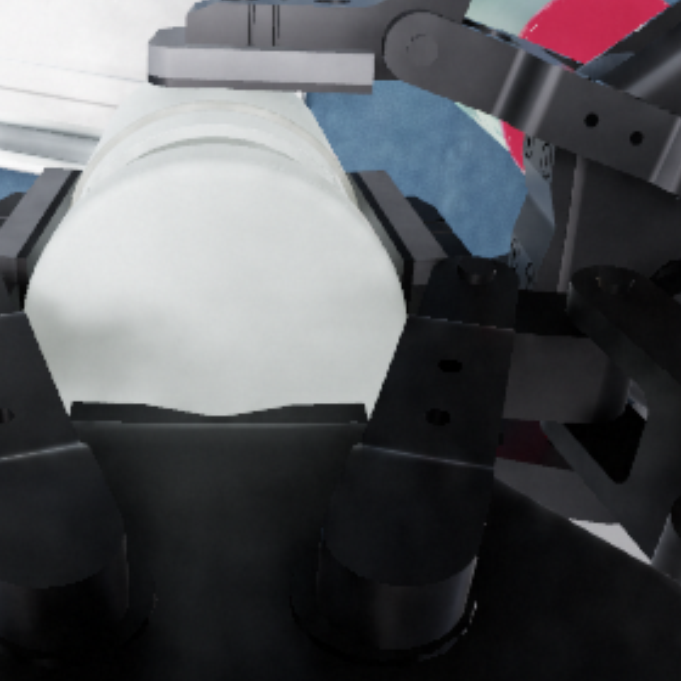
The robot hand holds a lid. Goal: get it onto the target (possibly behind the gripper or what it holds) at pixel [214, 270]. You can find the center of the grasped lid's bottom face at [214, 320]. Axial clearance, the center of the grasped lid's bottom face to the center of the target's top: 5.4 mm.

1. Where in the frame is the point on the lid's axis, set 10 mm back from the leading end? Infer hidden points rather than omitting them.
[215, 348]
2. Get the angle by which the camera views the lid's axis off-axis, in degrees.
22.9
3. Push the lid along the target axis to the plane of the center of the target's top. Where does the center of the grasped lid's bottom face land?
[214, 304]
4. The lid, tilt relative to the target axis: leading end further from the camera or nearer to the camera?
Further
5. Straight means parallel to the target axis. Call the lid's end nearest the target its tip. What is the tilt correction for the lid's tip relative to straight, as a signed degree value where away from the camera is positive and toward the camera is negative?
-4.7°
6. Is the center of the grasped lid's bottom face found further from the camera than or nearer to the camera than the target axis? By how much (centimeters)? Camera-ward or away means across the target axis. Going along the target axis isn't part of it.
0.6 cm further
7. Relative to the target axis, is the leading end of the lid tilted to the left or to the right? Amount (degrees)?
0.2 deg right
